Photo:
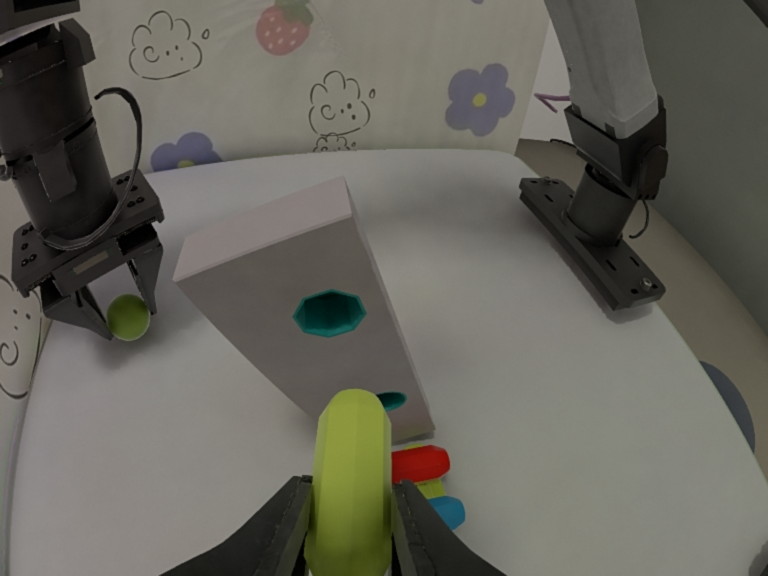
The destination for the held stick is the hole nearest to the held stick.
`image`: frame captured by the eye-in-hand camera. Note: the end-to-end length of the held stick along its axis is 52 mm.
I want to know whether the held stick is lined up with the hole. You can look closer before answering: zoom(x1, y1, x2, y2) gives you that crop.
zoom(130, 136, 570, 576)
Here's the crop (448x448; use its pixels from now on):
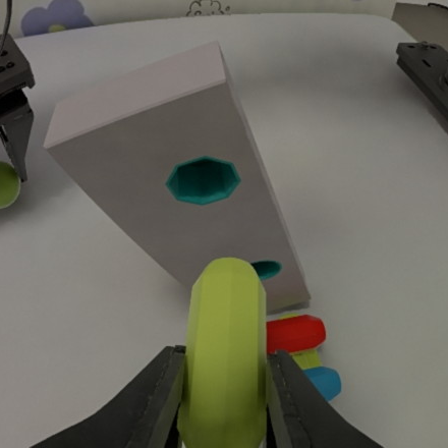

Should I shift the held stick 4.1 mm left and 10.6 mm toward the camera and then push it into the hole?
No. Swing the held stick's back end 11.1° right and 6.8° away from the camera, pivoting on its leading end. Then make that move, and push it straight in.

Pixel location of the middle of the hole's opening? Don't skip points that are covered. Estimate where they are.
[203, 182]

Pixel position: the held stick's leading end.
[230, 269]

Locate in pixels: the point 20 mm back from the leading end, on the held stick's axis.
[226, 334]

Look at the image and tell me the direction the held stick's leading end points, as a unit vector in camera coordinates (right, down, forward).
[0.01, -0.64, 0.77]

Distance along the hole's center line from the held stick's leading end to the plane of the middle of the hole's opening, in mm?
24.2 mm

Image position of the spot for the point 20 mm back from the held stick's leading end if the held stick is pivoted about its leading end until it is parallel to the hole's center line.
[242, 336]

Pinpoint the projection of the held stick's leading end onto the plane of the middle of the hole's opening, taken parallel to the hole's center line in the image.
[219, 201]

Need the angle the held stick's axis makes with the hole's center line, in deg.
13.0
